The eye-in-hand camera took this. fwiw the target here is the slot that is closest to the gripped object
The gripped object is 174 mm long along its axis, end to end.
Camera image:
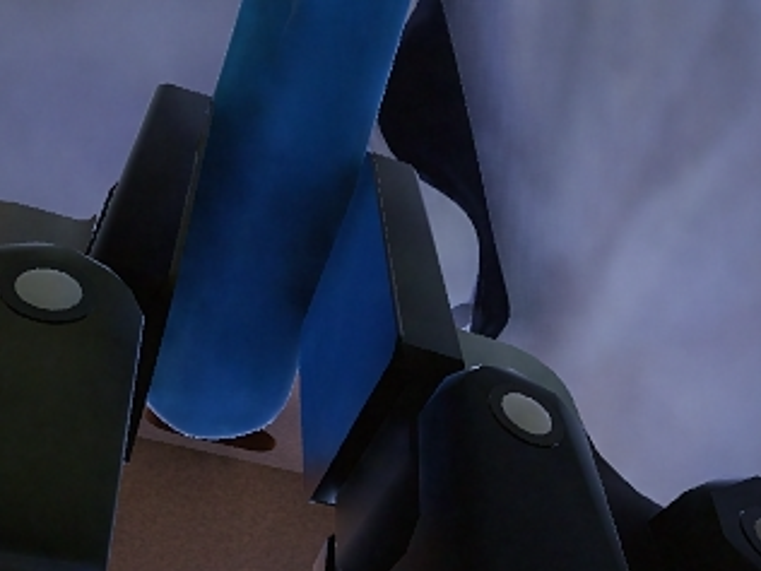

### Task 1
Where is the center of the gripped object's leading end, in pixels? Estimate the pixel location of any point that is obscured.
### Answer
[195, 431]
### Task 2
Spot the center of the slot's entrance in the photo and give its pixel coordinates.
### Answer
[211, 428]
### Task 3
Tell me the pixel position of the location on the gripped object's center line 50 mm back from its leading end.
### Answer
[294, 104]
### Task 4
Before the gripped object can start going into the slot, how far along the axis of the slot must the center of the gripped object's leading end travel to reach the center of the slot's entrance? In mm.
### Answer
5.8 mm
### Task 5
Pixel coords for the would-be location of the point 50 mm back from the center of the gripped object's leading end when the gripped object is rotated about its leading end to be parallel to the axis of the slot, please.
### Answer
[286, 84]
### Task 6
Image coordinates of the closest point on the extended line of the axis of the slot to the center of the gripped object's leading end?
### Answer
[219, 400]
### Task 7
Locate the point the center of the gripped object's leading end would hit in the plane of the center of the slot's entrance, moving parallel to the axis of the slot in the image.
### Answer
[187, 461]
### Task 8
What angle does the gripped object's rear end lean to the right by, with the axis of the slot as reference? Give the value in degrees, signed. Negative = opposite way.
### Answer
+2
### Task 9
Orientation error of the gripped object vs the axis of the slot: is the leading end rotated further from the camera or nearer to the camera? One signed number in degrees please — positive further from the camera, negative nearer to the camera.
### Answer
+15
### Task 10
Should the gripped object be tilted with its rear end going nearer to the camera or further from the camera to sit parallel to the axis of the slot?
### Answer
Further
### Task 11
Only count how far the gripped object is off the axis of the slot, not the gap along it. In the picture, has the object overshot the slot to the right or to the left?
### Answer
It has overshot to the left.
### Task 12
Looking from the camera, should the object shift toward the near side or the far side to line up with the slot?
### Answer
Far side
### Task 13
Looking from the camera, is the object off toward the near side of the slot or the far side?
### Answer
Near side
